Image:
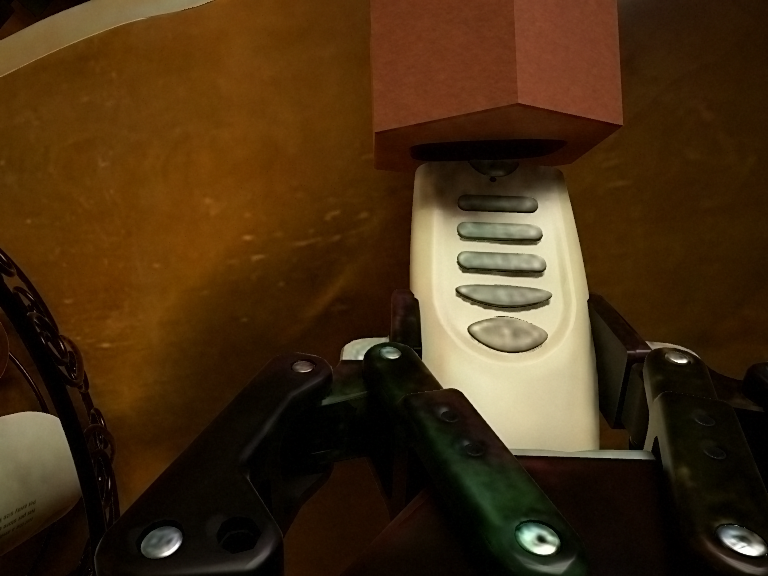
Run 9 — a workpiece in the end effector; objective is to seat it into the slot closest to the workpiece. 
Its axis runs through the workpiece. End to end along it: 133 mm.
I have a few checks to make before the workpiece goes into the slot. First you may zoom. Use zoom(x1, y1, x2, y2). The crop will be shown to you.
zoom(220, 90, 690, 560)
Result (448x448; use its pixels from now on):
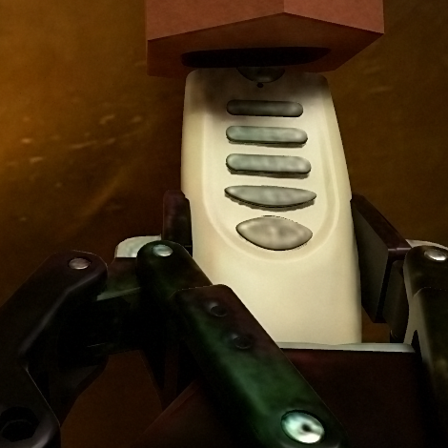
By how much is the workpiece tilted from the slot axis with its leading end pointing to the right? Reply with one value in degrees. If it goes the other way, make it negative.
-1
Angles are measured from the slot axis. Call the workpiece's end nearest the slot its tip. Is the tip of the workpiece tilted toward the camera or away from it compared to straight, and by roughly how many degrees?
Away from the camera, 29°
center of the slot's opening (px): (252, 58)
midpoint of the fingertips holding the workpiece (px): (259, 216)
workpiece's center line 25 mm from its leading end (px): (258, 144)
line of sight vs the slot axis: 75°
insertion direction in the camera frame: [-0.03, -1.00, 0.04]
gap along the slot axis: 9.8 mm
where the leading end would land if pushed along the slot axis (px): (252, 58)
